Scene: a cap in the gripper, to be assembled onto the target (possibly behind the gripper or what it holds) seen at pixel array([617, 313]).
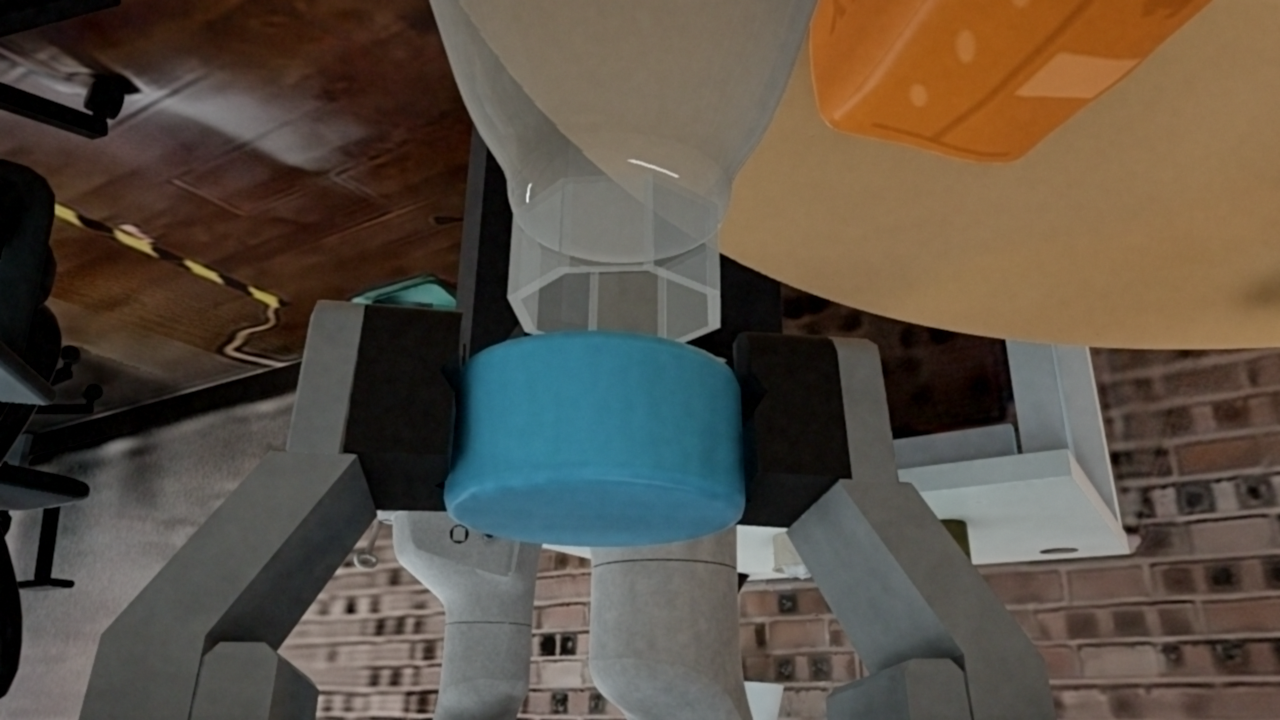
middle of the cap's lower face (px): [598, 385]
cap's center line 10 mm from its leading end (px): [596, 473]
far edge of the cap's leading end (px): [598, 429]
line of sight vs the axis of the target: 66 deg
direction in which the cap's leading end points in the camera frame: [0.00, -0.92, 0.39]
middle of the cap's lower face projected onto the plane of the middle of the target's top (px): [601, 303]
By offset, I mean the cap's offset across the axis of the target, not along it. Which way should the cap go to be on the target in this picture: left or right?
right
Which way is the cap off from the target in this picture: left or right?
left
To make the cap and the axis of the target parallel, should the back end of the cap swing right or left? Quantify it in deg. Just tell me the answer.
0 deg
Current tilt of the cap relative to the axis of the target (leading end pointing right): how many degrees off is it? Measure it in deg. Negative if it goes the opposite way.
0
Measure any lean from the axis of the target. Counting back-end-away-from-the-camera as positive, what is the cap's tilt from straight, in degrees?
-2 degrees
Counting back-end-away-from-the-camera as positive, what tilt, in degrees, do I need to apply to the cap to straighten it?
2 degrees
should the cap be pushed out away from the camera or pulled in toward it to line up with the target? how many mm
pushed out away from the camera, 2 mm
